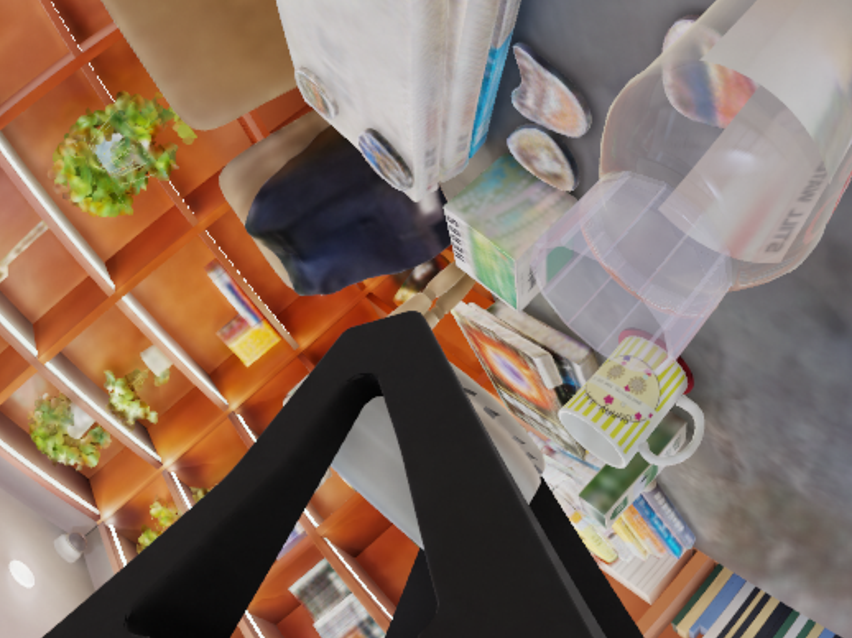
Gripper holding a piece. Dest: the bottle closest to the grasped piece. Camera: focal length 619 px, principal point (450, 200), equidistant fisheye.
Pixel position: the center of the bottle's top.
(598, 310)

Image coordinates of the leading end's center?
(463, 405)

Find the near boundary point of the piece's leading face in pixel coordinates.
(480, 384)

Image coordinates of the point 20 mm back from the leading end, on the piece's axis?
(389, 485)

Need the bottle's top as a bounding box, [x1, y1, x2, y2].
[529, 241, 673, 373]

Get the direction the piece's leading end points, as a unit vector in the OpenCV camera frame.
[0.65, -0.62, 0.43]

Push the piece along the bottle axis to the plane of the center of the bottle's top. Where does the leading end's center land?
(573, 293)

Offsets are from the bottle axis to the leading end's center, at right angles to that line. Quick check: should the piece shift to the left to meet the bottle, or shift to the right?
It should shift to the right.

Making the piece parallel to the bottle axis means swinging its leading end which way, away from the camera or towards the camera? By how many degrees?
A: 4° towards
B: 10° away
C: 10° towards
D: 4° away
A

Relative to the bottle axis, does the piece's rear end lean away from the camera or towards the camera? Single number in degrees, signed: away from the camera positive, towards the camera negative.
-4

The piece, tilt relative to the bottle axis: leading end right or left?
left

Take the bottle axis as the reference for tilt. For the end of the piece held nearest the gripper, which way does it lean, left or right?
right

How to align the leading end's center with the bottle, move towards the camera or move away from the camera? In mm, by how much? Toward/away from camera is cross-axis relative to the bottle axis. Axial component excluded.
towards, 2.3 mm

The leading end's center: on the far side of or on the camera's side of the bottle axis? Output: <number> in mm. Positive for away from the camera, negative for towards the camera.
2.3
